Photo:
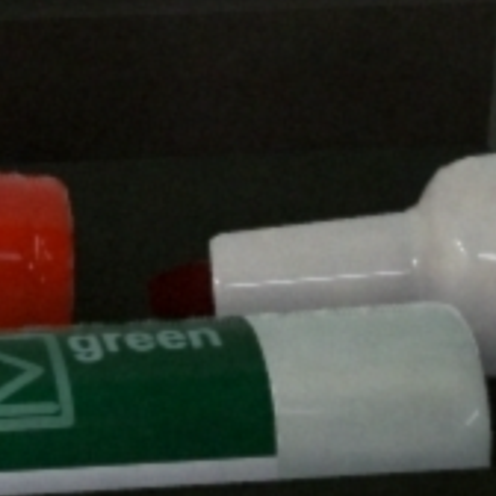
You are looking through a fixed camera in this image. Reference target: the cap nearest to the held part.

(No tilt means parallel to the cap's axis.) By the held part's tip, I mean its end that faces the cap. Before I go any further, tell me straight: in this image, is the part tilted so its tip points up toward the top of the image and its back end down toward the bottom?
No
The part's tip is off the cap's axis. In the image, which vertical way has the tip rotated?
Down
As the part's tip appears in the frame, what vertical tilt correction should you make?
Tip tilted up
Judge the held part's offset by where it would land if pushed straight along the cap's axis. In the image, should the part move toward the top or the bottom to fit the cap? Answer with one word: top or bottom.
top
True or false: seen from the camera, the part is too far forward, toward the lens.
False
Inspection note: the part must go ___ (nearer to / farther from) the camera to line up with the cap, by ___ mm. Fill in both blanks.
Nearer to, 3 mm
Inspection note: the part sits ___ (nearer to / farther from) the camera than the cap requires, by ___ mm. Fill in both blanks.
Farther from, 3 mm
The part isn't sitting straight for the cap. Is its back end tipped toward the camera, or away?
Toward
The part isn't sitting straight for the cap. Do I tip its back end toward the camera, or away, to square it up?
Away
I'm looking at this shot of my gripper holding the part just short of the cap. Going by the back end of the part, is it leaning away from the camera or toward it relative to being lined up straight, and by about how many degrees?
Toward the camera, 11°
